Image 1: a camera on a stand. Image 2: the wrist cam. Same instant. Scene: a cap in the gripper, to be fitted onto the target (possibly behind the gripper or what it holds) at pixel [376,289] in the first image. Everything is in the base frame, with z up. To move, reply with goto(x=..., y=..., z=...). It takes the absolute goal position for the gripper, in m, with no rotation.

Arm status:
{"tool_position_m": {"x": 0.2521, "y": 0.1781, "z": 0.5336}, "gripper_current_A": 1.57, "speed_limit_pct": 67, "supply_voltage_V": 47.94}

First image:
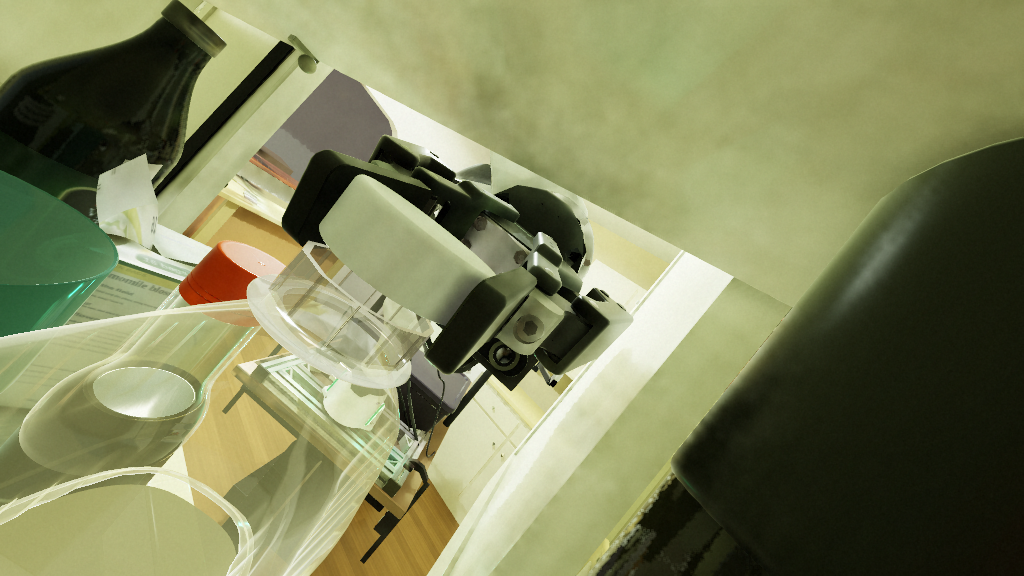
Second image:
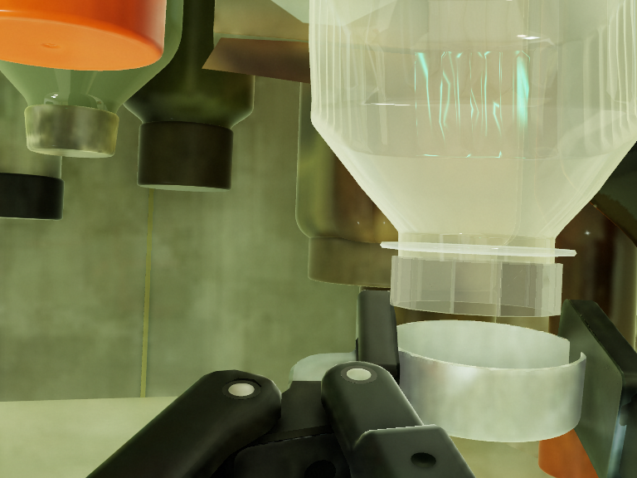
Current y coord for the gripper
0.1781
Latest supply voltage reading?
47.94 V
